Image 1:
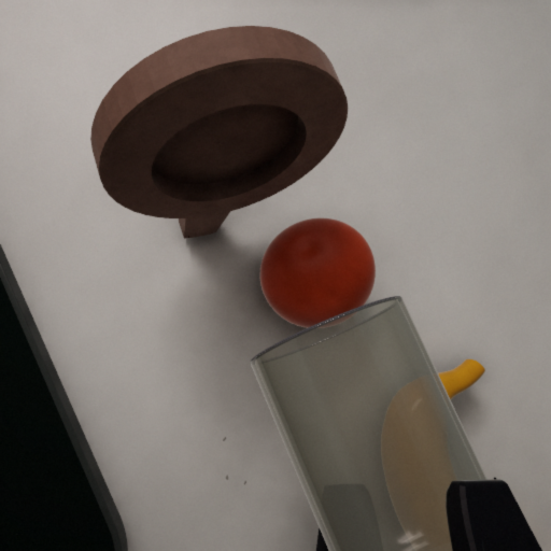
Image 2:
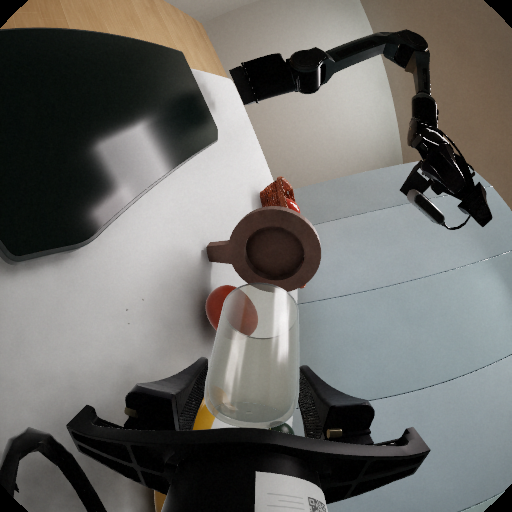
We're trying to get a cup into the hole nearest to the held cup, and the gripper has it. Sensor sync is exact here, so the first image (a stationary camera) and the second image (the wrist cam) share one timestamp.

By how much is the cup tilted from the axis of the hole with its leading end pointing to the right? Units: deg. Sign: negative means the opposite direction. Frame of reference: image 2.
-6
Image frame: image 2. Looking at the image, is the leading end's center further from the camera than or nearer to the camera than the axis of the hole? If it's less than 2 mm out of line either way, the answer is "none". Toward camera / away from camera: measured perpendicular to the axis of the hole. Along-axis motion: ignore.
Further
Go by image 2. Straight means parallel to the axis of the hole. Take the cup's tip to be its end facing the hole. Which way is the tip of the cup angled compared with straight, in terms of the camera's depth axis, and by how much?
Away from the camera, 2°
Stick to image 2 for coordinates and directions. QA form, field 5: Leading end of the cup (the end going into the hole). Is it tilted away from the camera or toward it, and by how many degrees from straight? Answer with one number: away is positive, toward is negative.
2°
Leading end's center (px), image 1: (325, 330)
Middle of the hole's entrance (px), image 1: (232, 161)
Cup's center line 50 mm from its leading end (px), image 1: (378, 451)
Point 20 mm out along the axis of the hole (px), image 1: (246, 201)
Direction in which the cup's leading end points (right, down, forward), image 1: [-0.37, -0.88, 0.29]
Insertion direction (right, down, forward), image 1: [-0.33, -0.92, 0.19]
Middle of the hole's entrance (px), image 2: (273, 255)
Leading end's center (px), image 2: (260, 313)
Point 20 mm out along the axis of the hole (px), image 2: (271, 263)
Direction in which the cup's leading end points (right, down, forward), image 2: [0.08, -0.47, 0.88]
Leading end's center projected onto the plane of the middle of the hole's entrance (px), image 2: (272, 266)
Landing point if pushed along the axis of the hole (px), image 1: (260, 160)
